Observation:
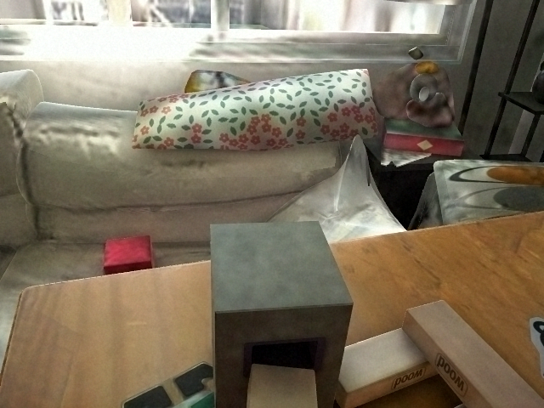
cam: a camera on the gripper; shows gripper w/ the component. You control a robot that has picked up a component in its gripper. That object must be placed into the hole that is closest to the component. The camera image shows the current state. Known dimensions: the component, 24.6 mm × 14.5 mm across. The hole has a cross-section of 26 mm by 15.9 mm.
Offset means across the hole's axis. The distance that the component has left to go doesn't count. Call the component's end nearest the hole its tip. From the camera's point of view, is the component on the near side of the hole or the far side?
The far side.

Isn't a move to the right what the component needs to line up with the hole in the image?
Yes

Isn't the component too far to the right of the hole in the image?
No

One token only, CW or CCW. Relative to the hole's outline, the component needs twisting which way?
CCW

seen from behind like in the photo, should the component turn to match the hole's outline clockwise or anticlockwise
anticlockwise

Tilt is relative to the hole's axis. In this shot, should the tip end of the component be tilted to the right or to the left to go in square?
It should be tilted to the left.

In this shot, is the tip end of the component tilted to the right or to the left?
It's tilted to the right.
